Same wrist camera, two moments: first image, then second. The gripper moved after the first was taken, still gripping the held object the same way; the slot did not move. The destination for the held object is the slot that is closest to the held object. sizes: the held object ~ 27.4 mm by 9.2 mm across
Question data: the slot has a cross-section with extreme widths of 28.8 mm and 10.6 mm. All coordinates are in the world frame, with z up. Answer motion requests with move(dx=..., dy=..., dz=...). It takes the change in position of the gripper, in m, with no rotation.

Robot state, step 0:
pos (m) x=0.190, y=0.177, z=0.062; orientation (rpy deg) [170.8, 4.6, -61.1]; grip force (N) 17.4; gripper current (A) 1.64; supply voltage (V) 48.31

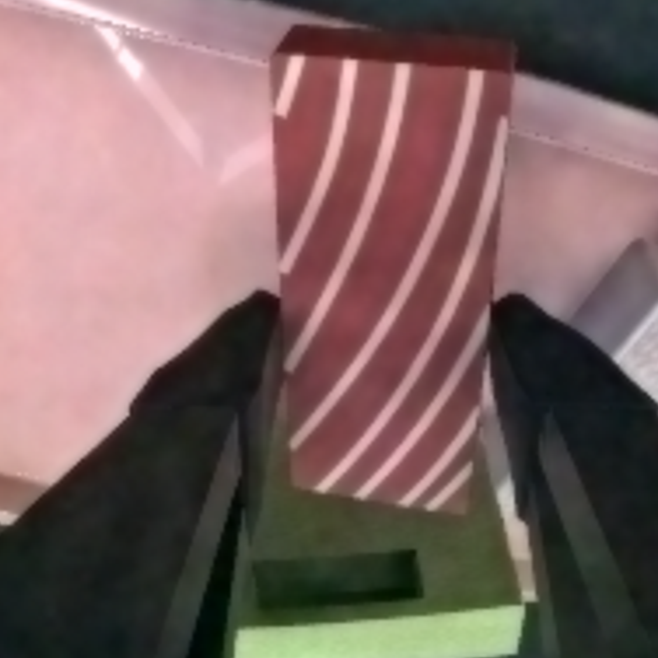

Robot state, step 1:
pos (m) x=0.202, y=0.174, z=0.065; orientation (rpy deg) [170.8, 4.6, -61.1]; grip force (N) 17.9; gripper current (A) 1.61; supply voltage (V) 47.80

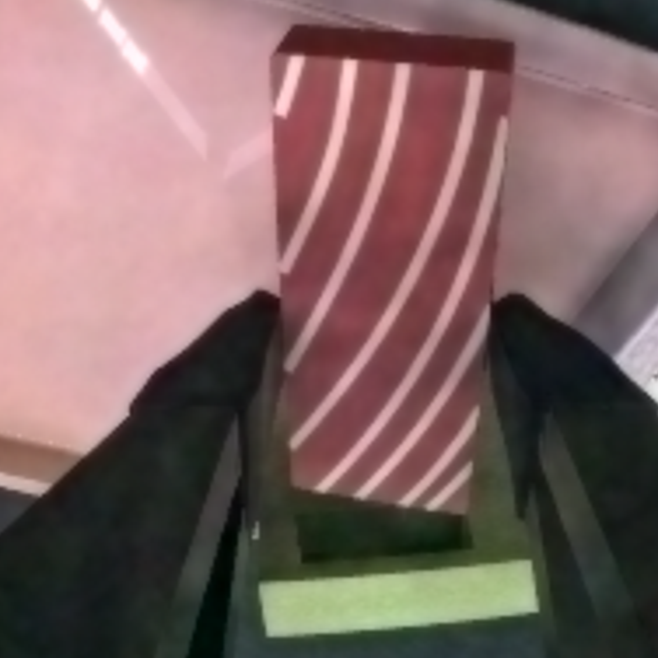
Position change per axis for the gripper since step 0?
x=0.012, y=-0.003, z=0.003

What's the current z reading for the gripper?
0.065
